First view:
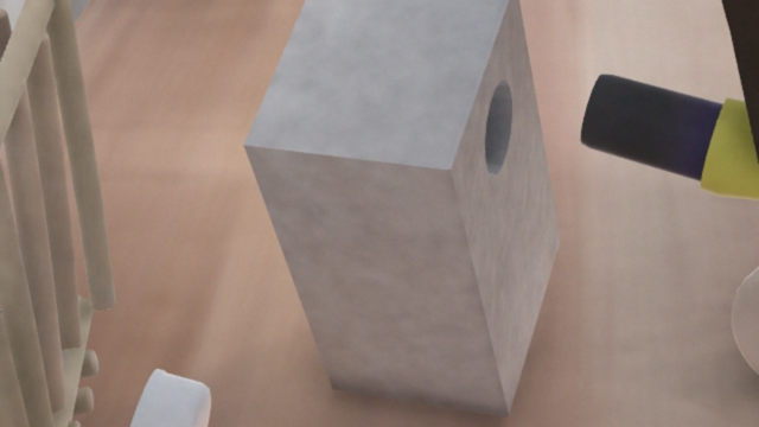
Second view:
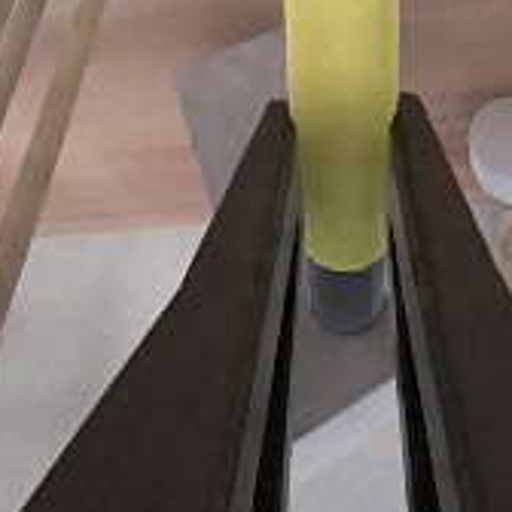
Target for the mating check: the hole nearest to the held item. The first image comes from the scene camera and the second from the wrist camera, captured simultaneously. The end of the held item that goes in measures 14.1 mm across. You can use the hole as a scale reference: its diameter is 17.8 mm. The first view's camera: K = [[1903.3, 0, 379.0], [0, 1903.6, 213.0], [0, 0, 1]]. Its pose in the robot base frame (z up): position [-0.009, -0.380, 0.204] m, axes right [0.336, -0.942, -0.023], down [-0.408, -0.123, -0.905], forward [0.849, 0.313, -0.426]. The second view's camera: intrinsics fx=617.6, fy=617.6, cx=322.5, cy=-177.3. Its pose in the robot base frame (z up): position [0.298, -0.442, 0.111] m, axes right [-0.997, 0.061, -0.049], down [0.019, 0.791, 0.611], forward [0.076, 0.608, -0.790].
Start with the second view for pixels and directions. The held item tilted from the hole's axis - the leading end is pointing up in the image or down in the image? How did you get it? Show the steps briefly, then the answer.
Leading end at (345, 288)
50 mm back along its center line: (338, 103)
If it were straight, that would be at (331, 163)
The difference has a component of 61.3 px up in the image
At about 7.24 px/mm, that's 61.3 / 7.24 = 8.5 mm
Its back end leans asin(8.5 / 50) = 10° that way, so its leading end points down in the image
=> Down
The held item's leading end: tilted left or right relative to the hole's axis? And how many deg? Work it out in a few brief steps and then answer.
Leading end at (345, 288)
50 mm back along its center line: (338, 103)
If it were straight, that would be at (331, 163)
The difference has a component of 7.5 px right
At about 7.19 px/mm, that's 7.5 / 7.19 = 1.0 mm
Its back end leans asin(1.0 / 50) = 1° that way, so its leading end points left
=> 1° left
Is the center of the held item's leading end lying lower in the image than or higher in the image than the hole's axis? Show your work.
Leading end at (345, 288), hole at (346, 280)
Gap along the axis ≈ 17.7 mm
Pushed straight in, it lands at (349, 317)
Its miss has a component of 37.0 px down in the image
Scale that way ≈ 5.98 px/mm
Offset = 37.0 / 5.98 = 6.2 mm
=> Lower
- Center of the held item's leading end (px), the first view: (591, 108)
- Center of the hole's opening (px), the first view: (499, 128)
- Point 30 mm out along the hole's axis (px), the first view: (658, 146)
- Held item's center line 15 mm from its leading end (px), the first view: (671, 131)
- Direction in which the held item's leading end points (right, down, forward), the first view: [-0.93, -0.28, 0.25]
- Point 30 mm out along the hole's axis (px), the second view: (340, 223)
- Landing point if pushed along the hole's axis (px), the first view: (498, 98)
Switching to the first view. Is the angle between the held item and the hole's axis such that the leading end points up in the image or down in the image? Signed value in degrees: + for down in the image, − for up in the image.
-9
